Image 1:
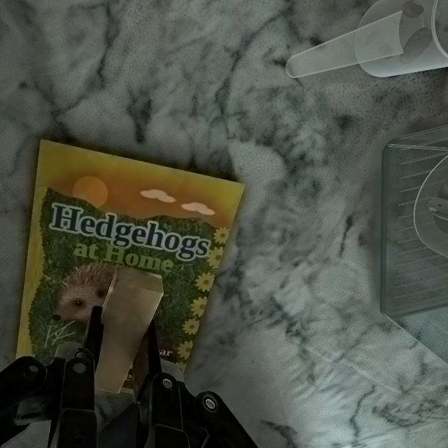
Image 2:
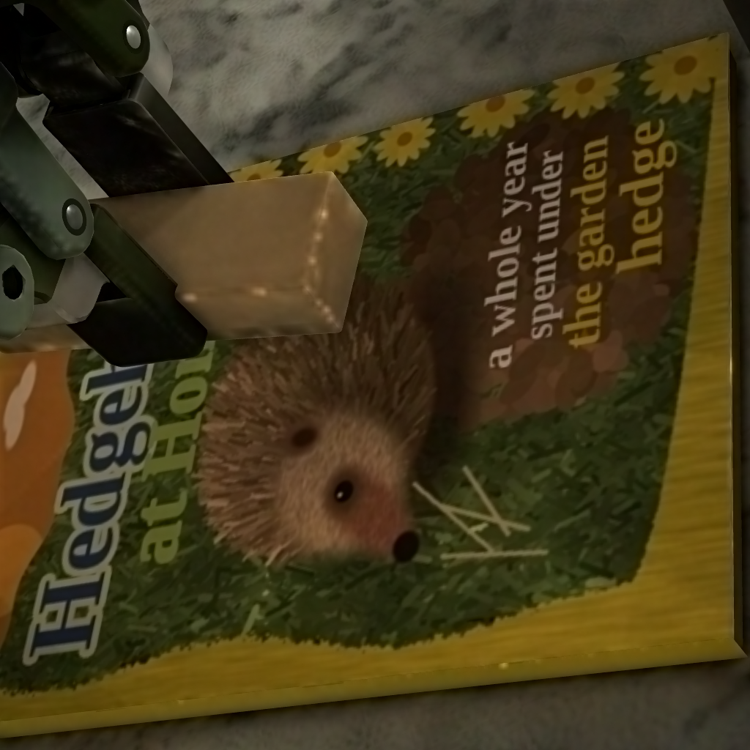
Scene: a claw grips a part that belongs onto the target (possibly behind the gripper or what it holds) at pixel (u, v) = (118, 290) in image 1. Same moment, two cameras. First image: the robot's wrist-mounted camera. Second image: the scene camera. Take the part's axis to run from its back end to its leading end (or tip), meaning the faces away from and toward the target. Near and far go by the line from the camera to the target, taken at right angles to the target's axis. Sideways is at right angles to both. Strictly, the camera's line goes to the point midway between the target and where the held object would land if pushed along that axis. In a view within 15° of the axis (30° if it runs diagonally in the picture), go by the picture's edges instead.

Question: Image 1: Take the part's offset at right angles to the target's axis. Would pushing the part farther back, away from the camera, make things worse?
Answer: No
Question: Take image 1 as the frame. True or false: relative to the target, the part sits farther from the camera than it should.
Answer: False
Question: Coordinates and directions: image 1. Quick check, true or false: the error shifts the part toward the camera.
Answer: True
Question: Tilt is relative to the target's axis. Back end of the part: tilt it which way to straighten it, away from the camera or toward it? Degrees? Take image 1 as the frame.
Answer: Toward the camera, 4°
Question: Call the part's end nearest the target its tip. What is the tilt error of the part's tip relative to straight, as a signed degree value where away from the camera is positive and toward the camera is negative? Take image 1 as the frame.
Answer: -4°
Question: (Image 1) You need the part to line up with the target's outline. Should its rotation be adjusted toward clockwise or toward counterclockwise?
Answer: It should be adjusted toward counterclockwise.
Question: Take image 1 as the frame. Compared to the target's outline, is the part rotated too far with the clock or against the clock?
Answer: with
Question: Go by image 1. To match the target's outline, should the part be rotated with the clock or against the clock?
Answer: against
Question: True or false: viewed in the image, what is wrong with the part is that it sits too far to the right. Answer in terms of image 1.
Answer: True
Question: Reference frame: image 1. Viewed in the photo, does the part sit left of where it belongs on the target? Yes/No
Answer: No
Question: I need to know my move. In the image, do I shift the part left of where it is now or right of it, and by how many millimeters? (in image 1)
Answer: Left of it, 2.0 mm
